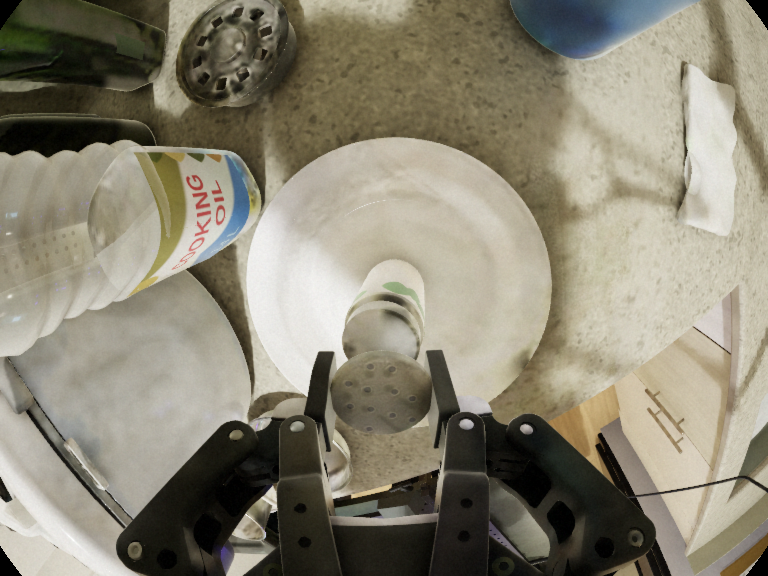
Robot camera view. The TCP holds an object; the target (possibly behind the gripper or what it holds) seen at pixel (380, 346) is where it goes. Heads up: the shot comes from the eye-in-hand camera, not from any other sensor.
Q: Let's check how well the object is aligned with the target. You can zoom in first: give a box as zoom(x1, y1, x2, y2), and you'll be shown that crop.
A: zoom(290, 230, 500, 440)
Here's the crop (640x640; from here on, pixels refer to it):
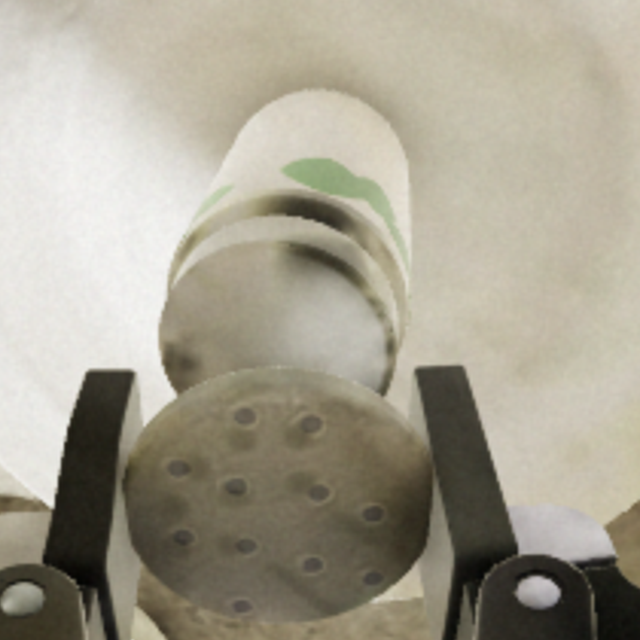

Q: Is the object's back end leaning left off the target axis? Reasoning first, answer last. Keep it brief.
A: Leading end at (279, 494)
10 mm back along its center line: (280, 546)
If it were straight, that would be at (269, 544)
The difference has a component of 10.7 px right
At about 8.53 px/mm, that's 10.7 / 8.53 = 1.3 mm
Its back end leans asin(1.3 / 10) = 7° that way, so its leading end points left
Answer: No

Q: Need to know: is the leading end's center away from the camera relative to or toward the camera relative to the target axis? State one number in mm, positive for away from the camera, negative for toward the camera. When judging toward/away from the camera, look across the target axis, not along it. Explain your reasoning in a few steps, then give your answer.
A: Leading end at (279, 494), target at (274, 354)
Gap along the axis ≈ 44.3 mm
Pushed straight on, it lands at (310, 331)
Its miss has a component of 29.7 px toward the camera
Scale that way ≈ 5.21 px/mm
Offset = 29.7 / 5.21 = 5.7 mm
Answer: -5.7

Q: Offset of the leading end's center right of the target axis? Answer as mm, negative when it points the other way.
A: +5.0
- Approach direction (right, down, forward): [0.11, -0.32, 0.94]
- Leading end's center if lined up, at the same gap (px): (233, 519)
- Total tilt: 7°
